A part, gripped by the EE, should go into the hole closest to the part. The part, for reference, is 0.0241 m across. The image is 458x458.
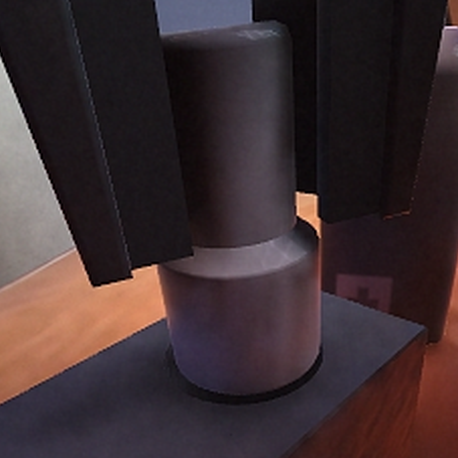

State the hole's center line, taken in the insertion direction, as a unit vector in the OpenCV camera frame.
[0.09, 0.84, 0.53]

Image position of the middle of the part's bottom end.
(246, 349)

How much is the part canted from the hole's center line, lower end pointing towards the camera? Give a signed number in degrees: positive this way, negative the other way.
0.0

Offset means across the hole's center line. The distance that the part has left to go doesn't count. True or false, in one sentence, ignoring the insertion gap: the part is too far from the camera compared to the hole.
False, it is not too far from the camera.

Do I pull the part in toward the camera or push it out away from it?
Push it out away from the camera, 1.7 mm.

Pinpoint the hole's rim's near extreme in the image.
(247, 404)

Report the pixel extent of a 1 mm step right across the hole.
5.8

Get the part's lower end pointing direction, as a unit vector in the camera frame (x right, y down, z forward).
[0.10, 0.84, 0.53]

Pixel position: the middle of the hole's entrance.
(242, 351)

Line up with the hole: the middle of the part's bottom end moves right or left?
Left

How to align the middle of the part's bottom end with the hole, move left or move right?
Left

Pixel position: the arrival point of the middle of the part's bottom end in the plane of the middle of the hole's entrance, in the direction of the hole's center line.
(247, 356)

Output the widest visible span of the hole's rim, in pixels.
160

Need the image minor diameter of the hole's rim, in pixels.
93
